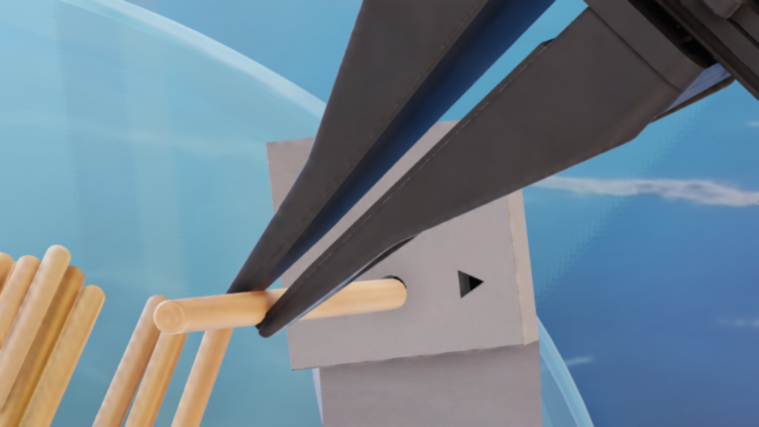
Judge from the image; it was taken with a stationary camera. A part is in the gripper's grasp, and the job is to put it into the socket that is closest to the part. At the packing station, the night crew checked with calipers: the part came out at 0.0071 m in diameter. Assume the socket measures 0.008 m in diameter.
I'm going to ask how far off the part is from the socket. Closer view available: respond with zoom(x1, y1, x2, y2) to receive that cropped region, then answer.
zoom(360, 230, 480, 350)
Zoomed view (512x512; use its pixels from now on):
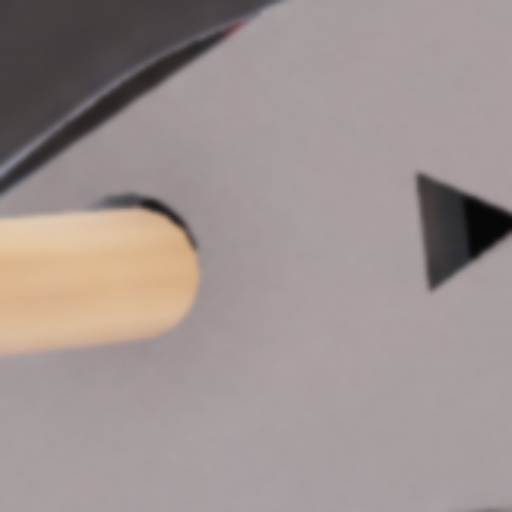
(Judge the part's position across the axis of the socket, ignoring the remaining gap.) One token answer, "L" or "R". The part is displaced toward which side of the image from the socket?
R
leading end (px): [134, 273]
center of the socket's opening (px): [127, 265]
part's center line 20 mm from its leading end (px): [86, 279]
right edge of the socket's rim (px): [199, 265]
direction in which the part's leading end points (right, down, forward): [0.13, 0.01, 0.99]
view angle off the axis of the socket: 7°
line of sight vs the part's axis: 7°
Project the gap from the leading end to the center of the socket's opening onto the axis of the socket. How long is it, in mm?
Hard to tell from nearly end-on: roughly 0 to 51 mm. A look from the side would settle it.
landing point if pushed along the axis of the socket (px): [190, 267]
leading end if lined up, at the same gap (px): [68, 271]
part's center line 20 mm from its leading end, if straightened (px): [85, 279]
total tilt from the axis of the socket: 0°
